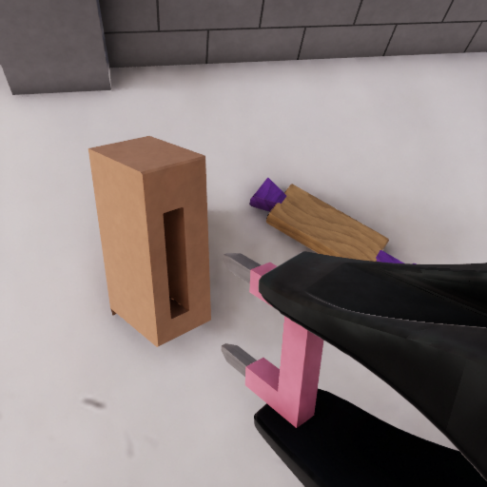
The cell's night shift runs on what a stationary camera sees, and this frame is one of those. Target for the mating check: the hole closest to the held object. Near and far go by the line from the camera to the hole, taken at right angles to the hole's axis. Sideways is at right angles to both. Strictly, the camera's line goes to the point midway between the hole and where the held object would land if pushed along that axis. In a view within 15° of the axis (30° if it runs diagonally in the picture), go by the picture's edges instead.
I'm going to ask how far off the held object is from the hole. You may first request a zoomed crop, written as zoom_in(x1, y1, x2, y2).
zoom_in(140, 160, 380, 400)
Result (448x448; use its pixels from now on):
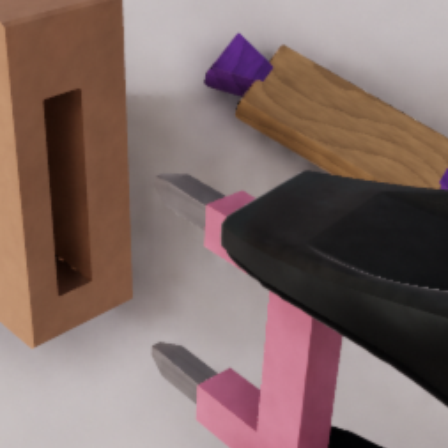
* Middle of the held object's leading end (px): (157, 267)
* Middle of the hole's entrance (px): (69, 196)
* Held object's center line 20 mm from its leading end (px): (232, 320)
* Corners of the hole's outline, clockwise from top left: (43, 99), (81, 87), (91, 281), (58, 297)
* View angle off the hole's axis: 43°
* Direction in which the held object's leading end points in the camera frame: [-0.65, -0.36, 0.67]
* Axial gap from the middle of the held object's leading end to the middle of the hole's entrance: 29.0 mm
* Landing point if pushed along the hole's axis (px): (63, 207)

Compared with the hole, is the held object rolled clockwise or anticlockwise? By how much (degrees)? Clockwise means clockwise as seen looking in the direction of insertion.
2° clockwise

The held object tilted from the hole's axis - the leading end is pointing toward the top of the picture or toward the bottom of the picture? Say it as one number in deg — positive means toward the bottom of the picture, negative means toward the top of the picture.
-2

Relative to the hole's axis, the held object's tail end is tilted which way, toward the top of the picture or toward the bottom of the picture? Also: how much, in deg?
2° down

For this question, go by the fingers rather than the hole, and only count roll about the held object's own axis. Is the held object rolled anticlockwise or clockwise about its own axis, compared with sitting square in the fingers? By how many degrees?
3° clockwise
